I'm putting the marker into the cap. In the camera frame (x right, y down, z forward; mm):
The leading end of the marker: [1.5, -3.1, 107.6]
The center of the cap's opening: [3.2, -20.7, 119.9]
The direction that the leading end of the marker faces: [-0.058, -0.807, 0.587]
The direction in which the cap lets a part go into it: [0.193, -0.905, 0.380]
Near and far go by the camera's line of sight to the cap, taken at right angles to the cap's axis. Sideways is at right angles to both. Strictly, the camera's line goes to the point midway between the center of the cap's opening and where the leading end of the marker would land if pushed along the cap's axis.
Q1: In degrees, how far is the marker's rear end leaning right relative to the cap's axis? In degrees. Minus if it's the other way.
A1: +13

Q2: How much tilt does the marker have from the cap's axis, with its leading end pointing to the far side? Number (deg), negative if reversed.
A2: +15

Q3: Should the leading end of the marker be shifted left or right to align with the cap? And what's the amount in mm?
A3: left, 2.1 mm

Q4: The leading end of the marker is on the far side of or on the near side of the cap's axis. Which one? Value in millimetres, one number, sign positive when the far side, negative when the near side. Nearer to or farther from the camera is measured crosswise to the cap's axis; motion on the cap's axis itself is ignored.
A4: -4.7
